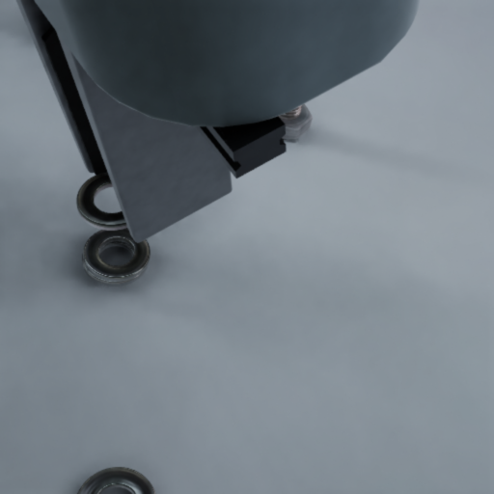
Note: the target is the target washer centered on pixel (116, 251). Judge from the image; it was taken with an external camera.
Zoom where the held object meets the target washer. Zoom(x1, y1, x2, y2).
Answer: zoom(10, 130, 180, 300)
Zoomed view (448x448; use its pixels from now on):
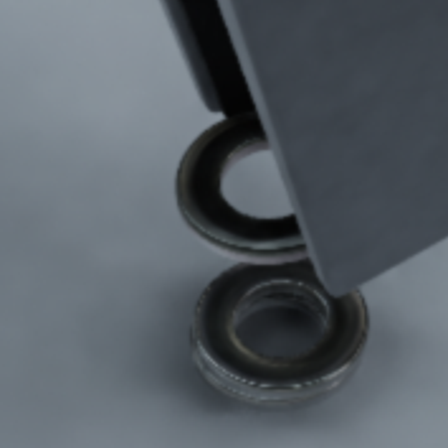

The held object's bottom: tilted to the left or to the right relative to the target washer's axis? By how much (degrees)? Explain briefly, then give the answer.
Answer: Bottom at (272, 189)
10 mm back along its center line: (264, 125)
If it were straight, that would be at (269, 121)
The difference has a component of 6.1 px to the left
At about 10.14 px/mm, that's 6.1 / 10.14 = 0.6 mm
Its rear end leans asin(0.6 / 10) = 3° that way, so its bottom points to the right
Answer: 3° right

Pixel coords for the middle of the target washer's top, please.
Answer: (281, 318)

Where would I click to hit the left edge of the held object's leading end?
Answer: (176, 195)

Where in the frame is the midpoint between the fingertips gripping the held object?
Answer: (387, 122)

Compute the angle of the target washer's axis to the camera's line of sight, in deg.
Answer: 39

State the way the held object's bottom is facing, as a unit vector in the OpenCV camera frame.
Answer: [-0.05, 0.58, 0.81]

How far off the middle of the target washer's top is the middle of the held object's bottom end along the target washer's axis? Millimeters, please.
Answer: 22.3 mm

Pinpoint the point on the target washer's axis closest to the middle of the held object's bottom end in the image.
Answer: (276, 183)

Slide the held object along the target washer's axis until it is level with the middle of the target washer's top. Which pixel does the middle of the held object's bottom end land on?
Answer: (278, 324)
